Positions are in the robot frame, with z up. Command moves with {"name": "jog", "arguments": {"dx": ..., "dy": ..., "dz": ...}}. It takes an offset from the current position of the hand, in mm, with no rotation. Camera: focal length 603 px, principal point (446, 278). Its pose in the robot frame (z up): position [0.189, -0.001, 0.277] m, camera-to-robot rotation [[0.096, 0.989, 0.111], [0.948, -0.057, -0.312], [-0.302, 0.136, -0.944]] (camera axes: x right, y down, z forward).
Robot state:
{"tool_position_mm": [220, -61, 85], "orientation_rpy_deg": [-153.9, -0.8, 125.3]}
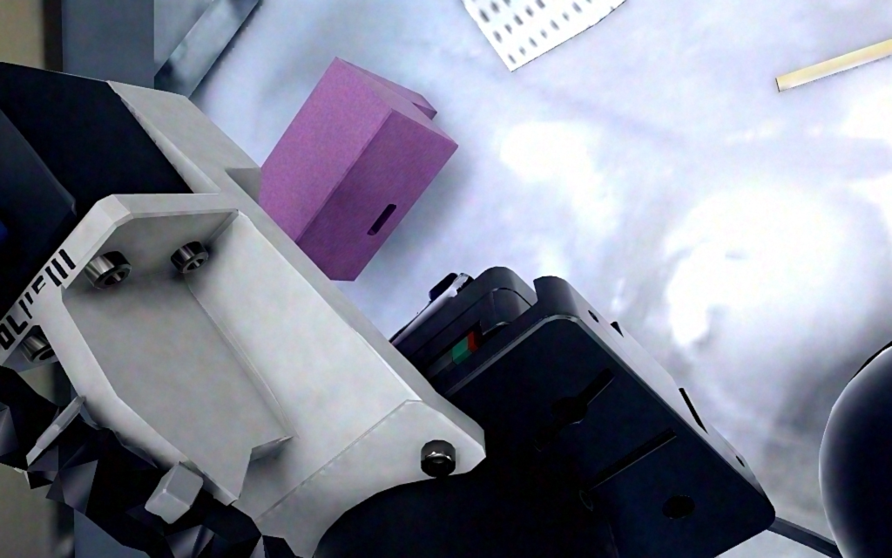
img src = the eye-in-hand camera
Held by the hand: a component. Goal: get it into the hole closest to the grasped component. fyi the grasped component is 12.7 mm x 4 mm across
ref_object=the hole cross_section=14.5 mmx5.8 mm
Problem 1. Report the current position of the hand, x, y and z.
[220, -61, 85]

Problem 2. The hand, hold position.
{"name": "jog", "arguments": {"dx": 0, "dy": 0, "dz": 0}}

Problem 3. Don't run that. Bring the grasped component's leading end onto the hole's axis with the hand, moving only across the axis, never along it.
{"name": "jog", "arguments": {"dx": 1, "dy": 0, "dz": -2}}
